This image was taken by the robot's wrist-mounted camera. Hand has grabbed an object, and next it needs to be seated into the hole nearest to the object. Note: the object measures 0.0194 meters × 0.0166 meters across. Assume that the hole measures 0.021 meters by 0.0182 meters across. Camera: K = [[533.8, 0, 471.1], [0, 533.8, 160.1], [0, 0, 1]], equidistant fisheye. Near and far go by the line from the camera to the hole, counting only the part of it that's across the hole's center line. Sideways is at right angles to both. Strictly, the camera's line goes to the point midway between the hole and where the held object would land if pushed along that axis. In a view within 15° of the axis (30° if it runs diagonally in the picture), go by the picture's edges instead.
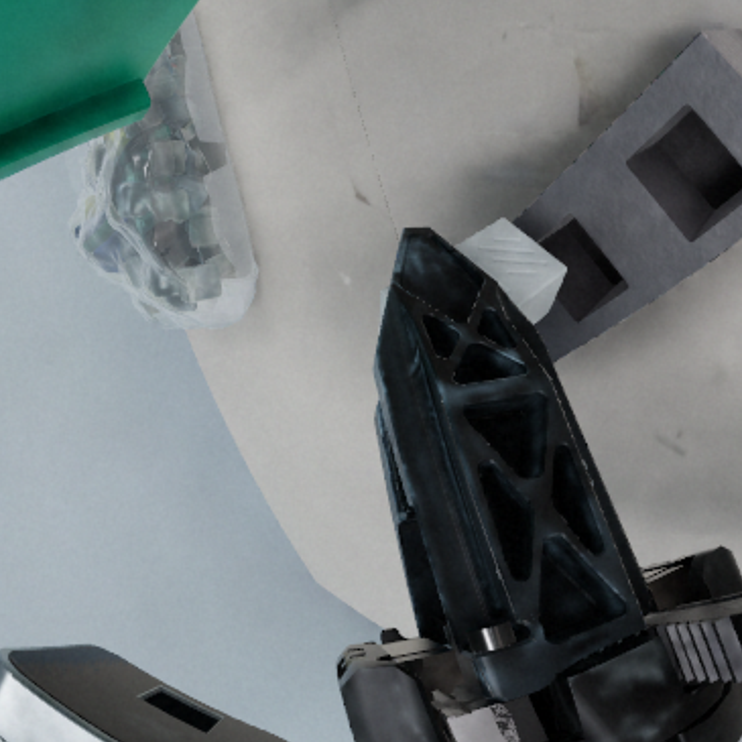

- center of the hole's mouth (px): (574, 270)
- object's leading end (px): (527, 265)
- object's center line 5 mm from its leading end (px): (512, 275)
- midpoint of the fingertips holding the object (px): (421, 260)
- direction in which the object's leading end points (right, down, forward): [0.70, -0.34, 0.62]
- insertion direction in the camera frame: [0.62, -0.23, 0.75]
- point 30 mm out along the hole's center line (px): (495, 332)
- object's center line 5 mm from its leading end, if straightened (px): (514, 273)
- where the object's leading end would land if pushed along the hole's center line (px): (536, 258)
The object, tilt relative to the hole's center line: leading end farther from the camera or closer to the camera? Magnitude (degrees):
11° closer
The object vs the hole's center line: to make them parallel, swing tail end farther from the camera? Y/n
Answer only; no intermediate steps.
no
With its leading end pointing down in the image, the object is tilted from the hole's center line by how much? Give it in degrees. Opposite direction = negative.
0
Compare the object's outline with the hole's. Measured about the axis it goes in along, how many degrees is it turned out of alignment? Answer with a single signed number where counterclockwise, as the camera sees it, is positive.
+20 degrees
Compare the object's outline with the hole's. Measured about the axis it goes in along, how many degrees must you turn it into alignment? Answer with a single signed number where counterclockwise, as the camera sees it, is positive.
-20 degrees
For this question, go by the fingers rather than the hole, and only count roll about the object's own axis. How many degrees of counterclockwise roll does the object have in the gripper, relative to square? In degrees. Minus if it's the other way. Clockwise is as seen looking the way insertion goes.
6
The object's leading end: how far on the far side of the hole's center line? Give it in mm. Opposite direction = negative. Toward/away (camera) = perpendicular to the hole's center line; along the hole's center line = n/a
6.8
